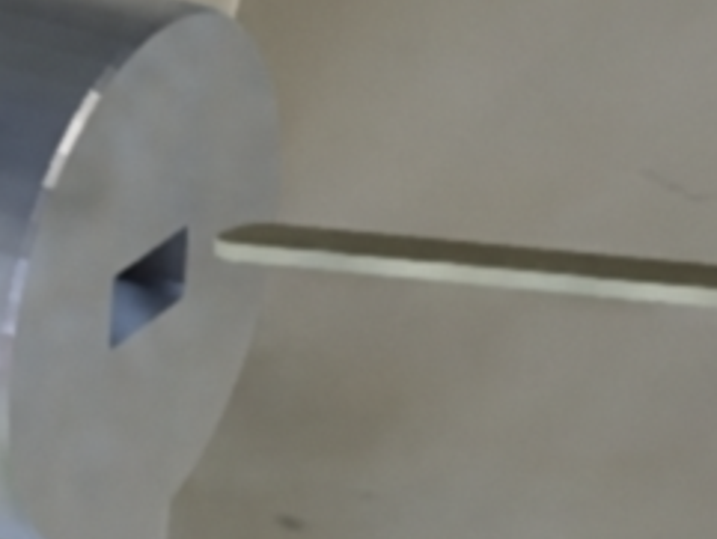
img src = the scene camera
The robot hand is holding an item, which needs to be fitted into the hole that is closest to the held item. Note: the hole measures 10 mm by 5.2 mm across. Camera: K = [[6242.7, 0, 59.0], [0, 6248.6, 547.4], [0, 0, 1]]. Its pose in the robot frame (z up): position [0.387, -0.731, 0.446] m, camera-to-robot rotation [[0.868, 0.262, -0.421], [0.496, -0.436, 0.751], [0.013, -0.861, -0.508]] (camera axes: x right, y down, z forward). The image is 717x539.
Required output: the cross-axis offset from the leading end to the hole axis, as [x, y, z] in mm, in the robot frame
[0.0, 0.3, -5.1]
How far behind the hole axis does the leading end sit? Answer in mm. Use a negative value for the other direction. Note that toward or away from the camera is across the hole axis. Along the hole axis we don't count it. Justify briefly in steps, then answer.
Leading end at x=225, y=239, hole at x=148, y=287
Gap along the axis ≈ 5.6 mm
Pushed straight in, it lands at x=148, y=218
Its miss has a component of 18.9 px toward the viewer
Scale that way ≈ 6.6 px/mm
Offset = 18.9 / 6.6 = 2.9 mm
Answer: -2.9
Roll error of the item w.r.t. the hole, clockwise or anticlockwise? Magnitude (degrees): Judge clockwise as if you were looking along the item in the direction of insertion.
clockwise, 8°
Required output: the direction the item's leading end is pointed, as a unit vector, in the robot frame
[-0.98, 0.01, -0.18]
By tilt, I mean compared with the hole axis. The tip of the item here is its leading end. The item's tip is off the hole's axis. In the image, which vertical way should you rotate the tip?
Up
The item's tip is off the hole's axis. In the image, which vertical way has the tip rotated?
Down
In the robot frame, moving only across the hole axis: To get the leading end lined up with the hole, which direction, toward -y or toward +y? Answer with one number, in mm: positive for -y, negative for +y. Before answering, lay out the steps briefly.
Move toward the bottom of the picture ≈ 4.2 mm, along [0.00, -0.51, -0.86]
Move away from the viewer ≈ 2.9 mm, along [0.00, 0.86, -0.51]
y: 4.2 × -0.51 + 2.9 × 0.86 = 0.4 mm
Answer: -0.4
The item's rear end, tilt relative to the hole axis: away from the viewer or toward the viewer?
toward
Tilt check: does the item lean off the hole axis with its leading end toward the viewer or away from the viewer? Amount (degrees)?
away, 6°
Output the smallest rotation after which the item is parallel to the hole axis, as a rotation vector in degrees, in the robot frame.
[0, 10, 1]
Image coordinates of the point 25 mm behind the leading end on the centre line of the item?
x=579, y=273
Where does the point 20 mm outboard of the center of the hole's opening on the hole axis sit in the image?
x=428, y=365
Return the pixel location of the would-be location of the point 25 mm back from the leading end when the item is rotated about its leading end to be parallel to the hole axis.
x=583, y=337
